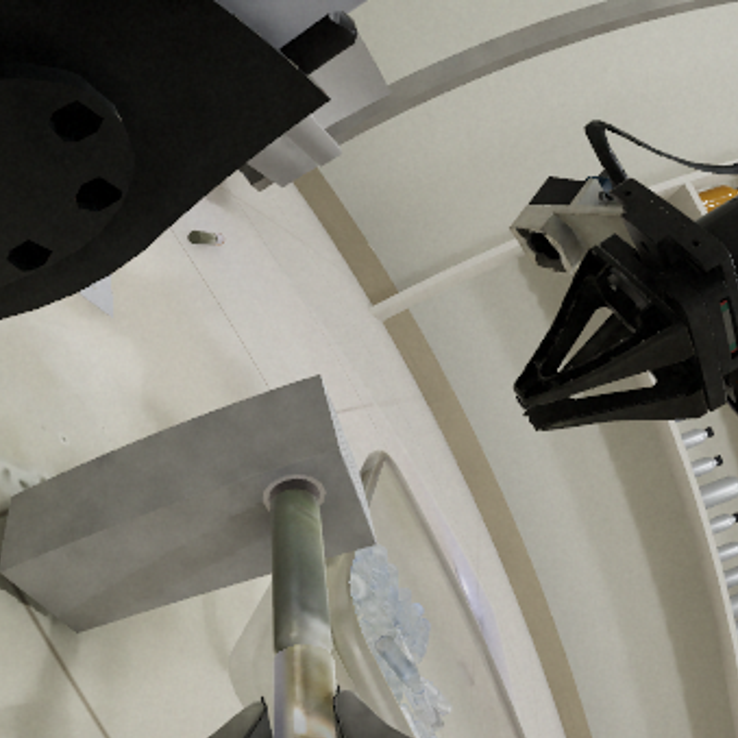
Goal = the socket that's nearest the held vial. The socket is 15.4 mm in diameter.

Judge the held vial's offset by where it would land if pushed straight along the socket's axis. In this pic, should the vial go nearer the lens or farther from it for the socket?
Nearer
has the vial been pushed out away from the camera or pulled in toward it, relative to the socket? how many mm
pushed out away from the camera, 2.3 mm
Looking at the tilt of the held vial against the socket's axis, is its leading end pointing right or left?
right
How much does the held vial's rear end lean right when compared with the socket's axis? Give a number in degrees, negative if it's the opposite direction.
-3.7
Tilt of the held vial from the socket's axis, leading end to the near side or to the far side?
far side
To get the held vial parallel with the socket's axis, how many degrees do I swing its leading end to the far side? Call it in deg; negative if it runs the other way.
-5.9
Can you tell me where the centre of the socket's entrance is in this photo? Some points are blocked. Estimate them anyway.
(294, 496)
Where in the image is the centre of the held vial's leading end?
(294, 505)
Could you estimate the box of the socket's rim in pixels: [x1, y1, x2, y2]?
[268, 478, 319, 513]
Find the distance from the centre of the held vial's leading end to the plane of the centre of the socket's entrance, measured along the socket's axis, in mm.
1.3
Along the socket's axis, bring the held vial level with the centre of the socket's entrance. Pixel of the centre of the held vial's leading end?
(294, 501)
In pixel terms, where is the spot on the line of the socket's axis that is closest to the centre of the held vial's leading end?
(294, 499)
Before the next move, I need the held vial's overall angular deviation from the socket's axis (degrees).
6.9
